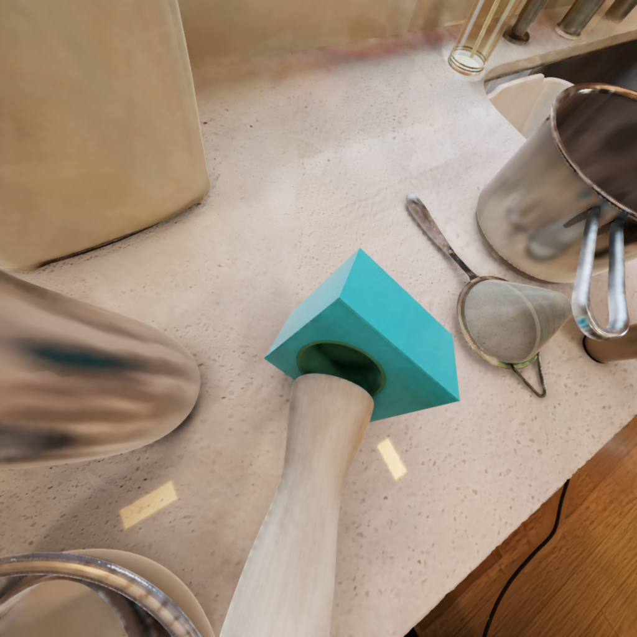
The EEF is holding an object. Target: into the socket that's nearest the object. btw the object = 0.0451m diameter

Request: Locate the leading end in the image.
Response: (333, 390)
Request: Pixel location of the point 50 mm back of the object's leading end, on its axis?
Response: (307, 497)
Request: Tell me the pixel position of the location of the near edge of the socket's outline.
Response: (347, 346)
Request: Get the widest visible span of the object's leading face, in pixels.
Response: 78 px
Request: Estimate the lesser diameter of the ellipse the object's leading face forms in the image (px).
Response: 30 px
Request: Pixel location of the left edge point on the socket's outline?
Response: (299, 359)
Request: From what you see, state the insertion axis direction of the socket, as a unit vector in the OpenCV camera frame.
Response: [0.31, -0.65, 0.70]
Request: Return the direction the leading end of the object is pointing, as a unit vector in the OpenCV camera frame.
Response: [0.27, -0.76, 0.59]
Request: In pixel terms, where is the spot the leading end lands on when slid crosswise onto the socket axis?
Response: (335, 382)
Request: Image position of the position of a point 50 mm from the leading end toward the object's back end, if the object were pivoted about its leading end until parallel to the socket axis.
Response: (302, 492)
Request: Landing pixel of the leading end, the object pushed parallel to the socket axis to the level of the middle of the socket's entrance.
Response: (336, 380)
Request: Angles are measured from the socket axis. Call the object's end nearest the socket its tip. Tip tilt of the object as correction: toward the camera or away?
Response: As correction, the tip should be tilted 9° away from the camera.
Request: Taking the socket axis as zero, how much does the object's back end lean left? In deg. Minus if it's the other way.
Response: -3
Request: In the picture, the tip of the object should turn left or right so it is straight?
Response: right
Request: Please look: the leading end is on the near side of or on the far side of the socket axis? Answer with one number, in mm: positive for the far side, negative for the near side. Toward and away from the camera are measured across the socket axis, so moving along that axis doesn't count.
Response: 8.3
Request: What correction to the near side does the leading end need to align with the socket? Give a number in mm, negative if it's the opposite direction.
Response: 8.3
